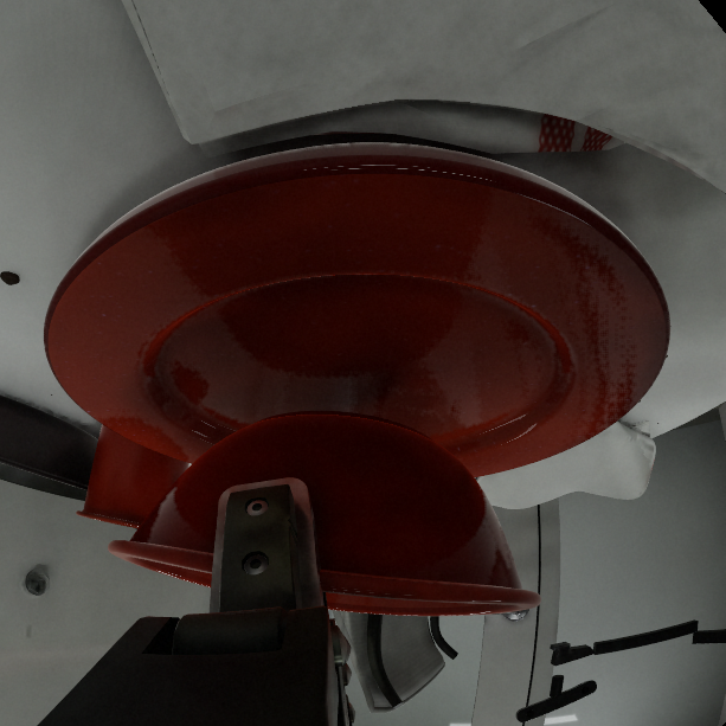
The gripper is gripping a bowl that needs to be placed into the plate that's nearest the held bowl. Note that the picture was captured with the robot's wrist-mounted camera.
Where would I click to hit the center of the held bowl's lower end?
[341, 465]

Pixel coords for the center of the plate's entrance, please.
[368, 427]

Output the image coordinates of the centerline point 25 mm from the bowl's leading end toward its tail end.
[334, 519]

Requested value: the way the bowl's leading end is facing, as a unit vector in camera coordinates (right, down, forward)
[0.20, -0.81, 0.56]

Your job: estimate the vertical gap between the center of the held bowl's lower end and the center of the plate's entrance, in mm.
14.5 mm

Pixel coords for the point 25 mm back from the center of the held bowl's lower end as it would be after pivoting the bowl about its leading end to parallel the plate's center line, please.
[338, 521]

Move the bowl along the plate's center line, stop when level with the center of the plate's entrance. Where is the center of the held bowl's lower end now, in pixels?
[343, 434]

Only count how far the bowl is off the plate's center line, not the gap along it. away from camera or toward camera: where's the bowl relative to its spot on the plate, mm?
away from camera, 11.3 mm

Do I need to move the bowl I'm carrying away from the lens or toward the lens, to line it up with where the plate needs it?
I need to move it toward the lens.

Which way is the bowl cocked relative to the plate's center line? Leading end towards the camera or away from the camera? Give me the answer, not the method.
away

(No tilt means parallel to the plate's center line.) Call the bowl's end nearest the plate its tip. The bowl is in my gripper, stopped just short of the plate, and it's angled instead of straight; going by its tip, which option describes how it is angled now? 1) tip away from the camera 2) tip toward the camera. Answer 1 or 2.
1

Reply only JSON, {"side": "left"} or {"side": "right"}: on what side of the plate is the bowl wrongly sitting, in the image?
{"side": "left"}

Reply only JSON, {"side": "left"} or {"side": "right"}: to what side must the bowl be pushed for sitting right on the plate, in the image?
{"side": "right"}

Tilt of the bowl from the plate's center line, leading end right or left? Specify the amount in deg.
right, 4°
